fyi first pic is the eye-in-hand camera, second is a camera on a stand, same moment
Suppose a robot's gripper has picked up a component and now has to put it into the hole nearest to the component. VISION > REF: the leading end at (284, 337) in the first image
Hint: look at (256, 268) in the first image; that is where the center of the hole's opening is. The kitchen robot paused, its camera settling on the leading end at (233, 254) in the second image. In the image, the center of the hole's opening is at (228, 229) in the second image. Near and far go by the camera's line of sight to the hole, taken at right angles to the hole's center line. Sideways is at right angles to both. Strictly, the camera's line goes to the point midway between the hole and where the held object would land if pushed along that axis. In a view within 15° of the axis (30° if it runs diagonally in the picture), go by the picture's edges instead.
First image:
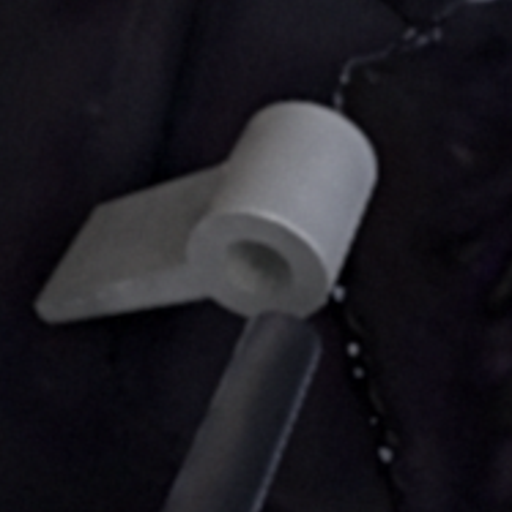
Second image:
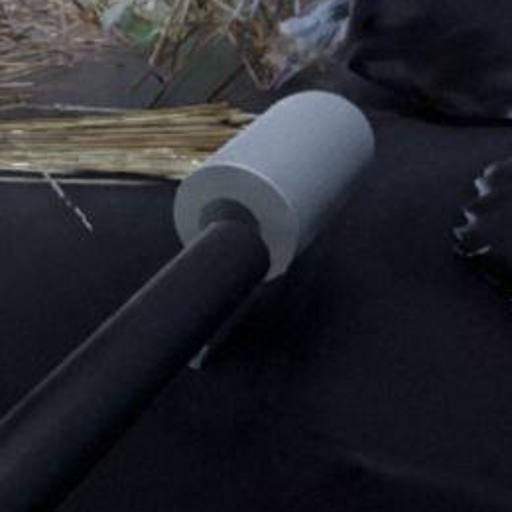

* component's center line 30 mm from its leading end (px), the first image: (223, 479)
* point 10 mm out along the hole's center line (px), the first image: (236, 309)
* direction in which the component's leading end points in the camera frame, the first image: [0.31, -0.54, 0.78]
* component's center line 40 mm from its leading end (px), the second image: (58, 432)
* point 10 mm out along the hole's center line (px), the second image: (198, 258)
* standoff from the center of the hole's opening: 11.5 mm
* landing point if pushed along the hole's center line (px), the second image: (270, 217)
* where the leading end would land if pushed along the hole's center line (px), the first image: (304, 289)
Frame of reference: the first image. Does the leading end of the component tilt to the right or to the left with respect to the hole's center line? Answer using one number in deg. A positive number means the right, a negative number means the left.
-0.4
